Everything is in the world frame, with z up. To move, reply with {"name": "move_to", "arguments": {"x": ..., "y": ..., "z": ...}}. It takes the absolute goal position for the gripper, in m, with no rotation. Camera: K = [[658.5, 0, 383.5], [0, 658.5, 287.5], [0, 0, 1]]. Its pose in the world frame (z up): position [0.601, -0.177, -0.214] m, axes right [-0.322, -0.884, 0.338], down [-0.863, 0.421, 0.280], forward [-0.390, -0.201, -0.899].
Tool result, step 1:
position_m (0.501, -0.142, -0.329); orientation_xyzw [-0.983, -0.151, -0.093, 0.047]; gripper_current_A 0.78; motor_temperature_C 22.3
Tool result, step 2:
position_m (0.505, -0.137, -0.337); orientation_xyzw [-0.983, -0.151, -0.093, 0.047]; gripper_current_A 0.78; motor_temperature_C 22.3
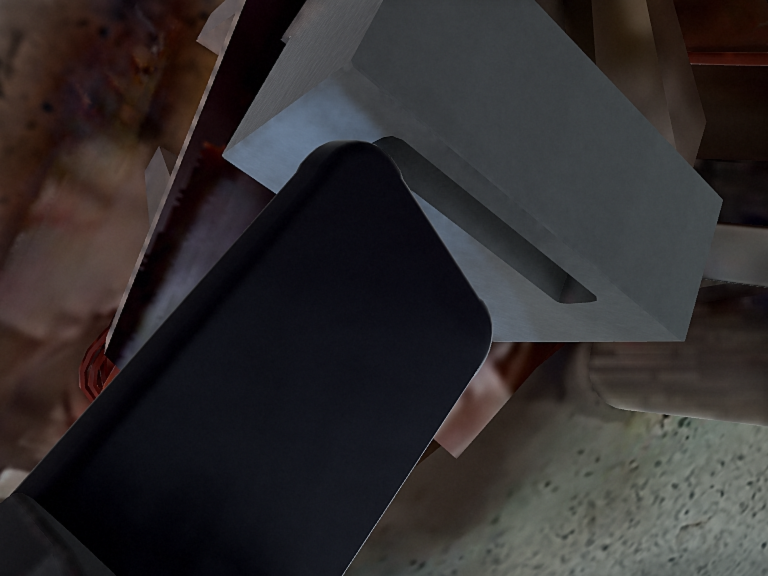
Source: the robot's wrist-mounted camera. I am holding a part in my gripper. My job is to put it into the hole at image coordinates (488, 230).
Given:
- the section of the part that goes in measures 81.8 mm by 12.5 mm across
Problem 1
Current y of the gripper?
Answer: -0.137 m
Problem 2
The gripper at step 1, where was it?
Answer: (0.501, -0.142, -0.329)
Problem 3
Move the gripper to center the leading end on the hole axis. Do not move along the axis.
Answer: {"name": "move_to", "arguments": {"x": 0.489, "y": -0.146, "z": -0.340}}
